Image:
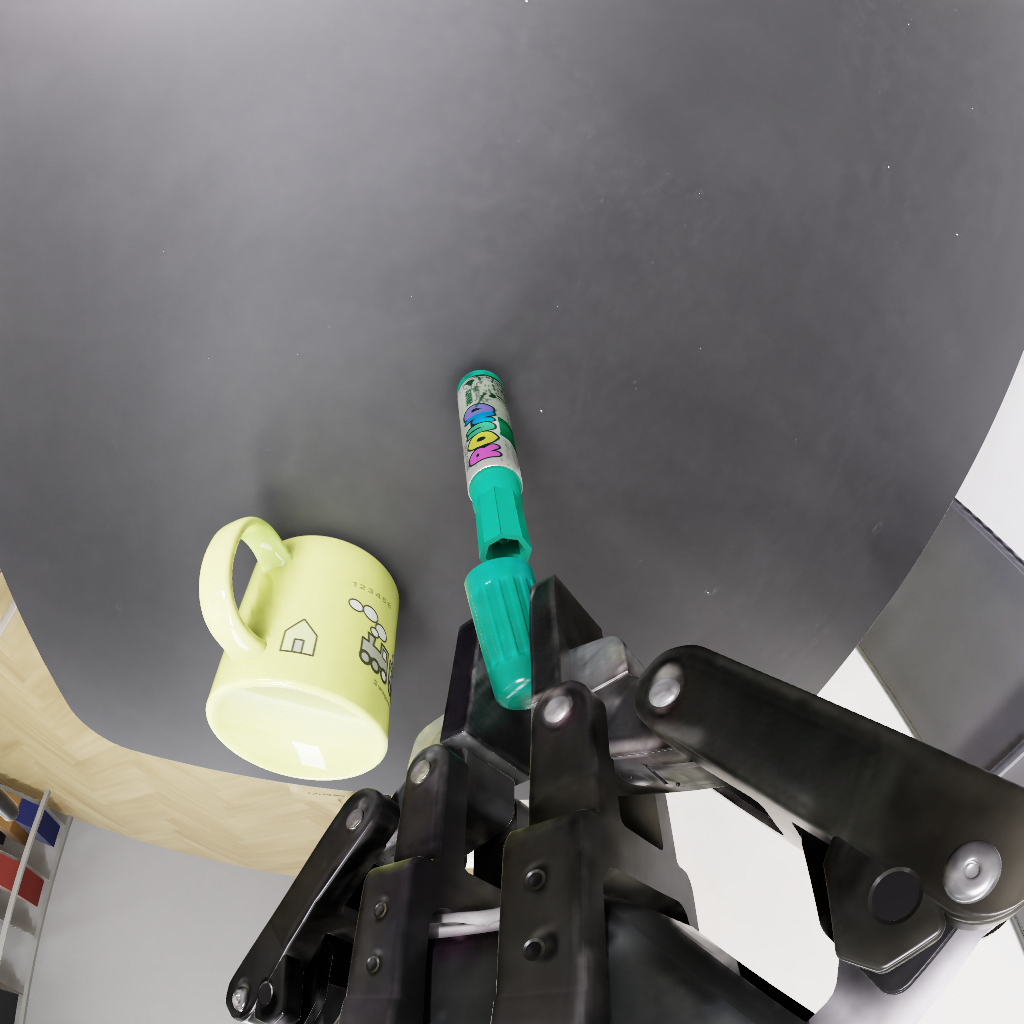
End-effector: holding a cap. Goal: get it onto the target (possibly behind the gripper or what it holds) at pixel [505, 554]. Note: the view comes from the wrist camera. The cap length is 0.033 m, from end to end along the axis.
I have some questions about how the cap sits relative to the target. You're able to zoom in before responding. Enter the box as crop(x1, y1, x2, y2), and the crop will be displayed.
crop(360, 450, 650, 740)
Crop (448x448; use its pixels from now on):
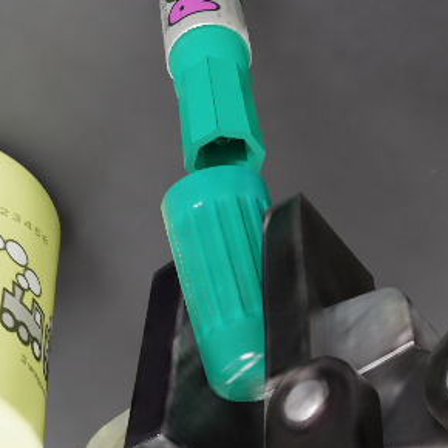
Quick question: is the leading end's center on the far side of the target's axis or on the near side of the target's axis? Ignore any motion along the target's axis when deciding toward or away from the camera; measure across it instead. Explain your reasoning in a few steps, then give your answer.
Leading end at [213, 198], target at [225, 161]
Gap along the axis ≈ 3.3 mm
Pushed straight on, it lands at [211, 185]
Its miss has a component of 22.1 px to the far side
Scale that way ≈ 4.79 px/mm
Offset = 22.1 / 4.79 = 4.6 mm
Answer: Far side
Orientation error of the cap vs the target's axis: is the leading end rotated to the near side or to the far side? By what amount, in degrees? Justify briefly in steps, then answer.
If it were straight, the cap would be seen about 41° from end-on
It's seen about 55° from end-on
Its back end leans 55 - 41 = 14° to the far side, so its leading end points to the near side
Answer: 14 deg to the near side
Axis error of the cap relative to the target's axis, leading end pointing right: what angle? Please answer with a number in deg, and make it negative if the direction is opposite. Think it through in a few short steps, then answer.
Leading end at [213, 198]
30 mm back along its center line: [258, 368]
If it were straight, that would be at [233, 345]
The difference has a component of 21.6 px right
At about 7.36 px/mm, that's 21.6 / 7.36 = 2.9 mm
Its back end leans asin(2.9 / 30) = 6° that way, so its leading end points left
Answer: -6
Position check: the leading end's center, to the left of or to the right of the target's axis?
Left
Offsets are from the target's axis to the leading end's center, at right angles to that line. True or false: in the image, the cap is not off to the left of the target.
False
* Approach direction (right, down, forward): [-0.11, -0.55, 0.83]
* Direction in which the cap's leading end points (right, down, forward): [-0.22, -0.72, 0.66]
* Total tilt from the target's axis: 15 deg
